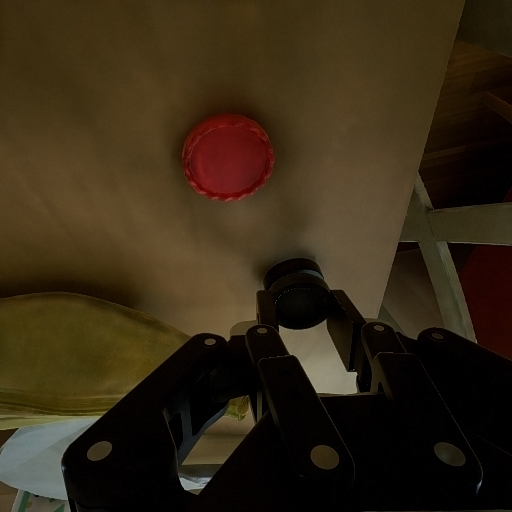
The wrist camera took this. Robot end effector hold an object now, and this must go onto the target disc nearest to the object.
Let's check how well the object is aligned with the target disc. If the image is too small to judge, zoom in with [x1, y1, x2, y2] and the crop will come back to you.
[240, 240, 350, 350]
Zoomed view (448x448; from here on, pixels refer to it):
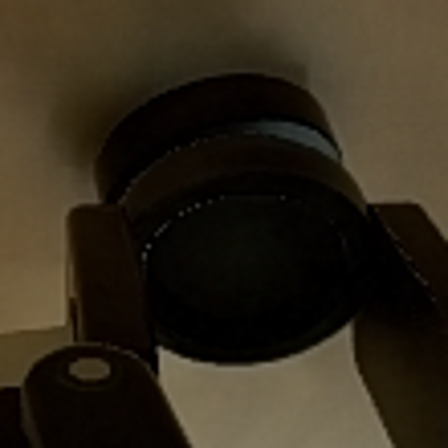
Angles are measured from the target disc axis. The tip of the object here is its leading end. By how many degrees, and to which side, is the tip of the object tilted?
6° to the right
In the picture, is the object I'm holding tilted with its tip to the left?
No
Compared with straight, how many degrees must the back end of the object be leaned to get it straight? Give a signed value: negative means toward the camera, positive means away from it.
+15°
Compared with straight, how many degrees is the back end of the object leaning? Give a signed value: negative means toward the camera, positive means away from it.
-15°
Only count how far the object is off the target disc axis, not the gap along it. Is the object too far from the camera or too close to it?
Too close to the camera, by 3.2 mm.
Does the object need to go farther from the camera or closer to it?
Farther from the camera, by 3.2 mm.
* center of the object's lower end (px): x=239, y=232
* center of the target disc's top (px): x=225, y=198
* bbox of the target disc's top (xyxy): [104, 117, 344, 270]
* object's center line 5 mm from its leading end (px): x=243, y=261
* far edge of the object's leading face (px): x=263, y=320
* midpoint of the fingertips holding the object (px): x=239, y=275
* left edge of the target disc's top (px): x=106, y=235
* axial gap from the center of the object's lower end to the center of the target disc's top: 7.7 mm
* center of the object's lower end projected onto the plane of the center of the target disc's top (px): x=223, y=183
